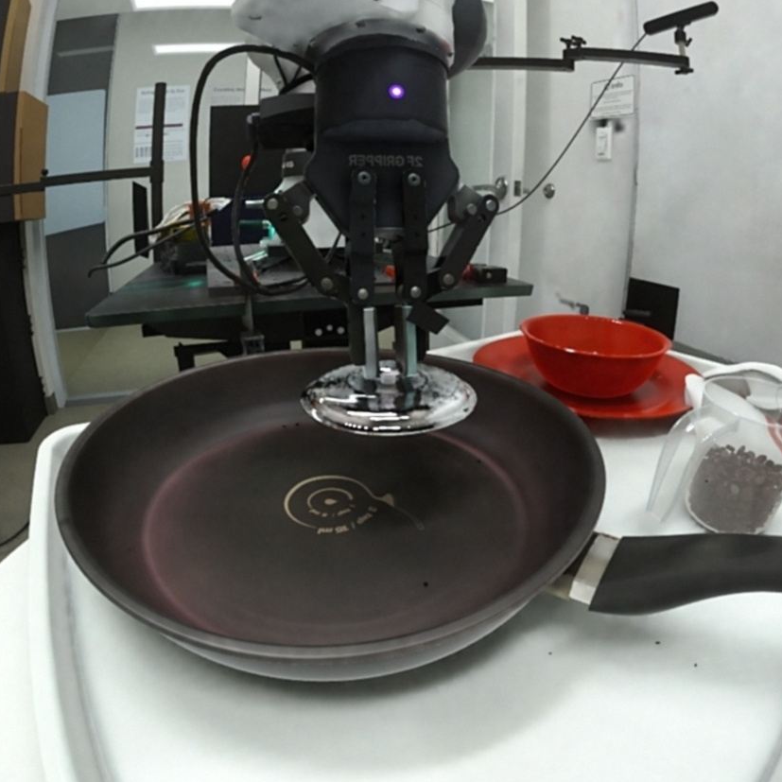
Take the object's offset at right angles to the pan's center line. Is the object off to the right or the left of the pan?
It's off to the right.

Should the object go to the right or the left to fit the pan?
It should go to the left.

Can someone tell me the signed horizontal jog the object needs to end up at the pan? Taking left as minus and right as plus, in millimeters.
-36.2 mm
